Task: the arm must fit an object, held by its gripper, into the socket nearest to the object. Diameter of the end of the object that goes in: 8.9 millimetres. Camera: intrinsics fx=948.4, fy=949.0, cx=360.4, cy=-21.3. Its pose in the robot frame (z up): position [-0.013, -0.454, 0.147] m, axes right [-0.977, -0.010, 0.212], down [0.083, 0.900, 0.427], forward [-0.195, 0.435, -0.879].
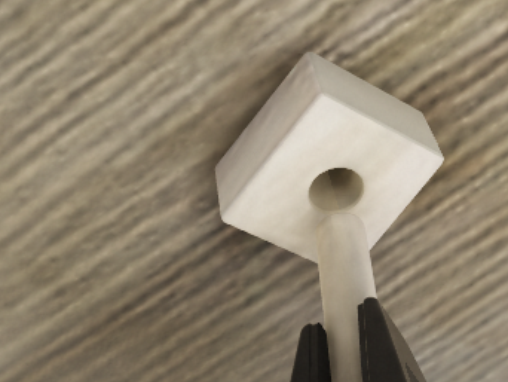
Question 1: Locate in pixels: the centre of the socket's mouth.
(336, 192)

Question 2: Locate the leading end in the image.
(339, 228)

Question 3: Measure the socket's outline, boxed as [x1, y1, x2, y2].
[309, 169, 363, 214]

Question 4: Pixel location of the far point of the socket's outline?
(342, 213)

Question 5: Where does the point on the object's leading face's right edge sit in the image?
(364, 223)

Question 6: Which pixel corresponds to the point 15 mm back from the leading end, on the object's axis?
(350, 297)

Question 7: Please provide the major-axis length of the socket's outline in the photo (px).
56

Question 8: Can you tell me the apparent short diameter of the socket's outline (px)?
43

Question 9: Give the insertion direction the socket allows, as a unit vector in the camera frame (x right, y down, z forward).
[-0.21, -0.43, 0.88]

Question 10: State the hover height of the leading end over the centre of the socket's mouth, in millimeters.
3.5

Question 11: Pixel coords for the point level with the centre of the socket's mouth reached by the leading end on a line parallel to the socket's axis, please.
(336, 216)

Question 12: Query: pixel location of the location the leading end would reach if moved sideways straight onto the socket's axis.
(340, 204)

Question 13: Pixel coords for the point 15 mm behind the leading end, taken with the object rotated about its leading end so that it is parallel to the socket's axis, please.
(357, 290)

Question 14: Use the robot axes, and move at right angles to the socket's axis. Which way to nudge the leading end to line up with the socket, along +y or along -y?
-y

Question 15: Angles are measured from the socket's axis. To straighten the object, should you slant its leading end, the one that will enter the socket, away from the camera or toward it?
away

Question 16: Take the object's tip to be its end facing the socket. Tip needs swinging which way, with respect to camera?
Away from the camera.

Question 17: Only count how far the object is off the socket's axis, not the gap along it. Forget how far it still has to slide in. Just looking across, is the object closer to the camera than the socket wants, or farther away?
farther away

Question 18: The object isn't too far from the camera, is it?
Yes, it is.

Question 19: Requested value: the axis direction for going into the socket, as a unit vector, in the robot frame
[0.00, 0.00, -1.00]

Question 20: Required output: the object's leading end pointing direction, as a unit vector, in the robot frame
[-0.08, -0.10, -0.99]

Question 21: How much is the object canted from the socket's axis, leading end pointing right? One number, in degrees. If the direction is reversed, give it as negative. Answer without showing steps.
6

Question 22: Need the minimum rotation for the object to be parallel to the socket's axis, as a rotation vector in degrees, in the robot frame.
[6, -5, 0]

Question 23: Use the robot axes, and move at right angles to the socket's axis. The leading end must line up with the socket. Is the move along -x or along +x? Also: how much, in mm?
0.1 mm -x

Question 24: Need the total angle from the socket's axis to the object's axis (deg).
7
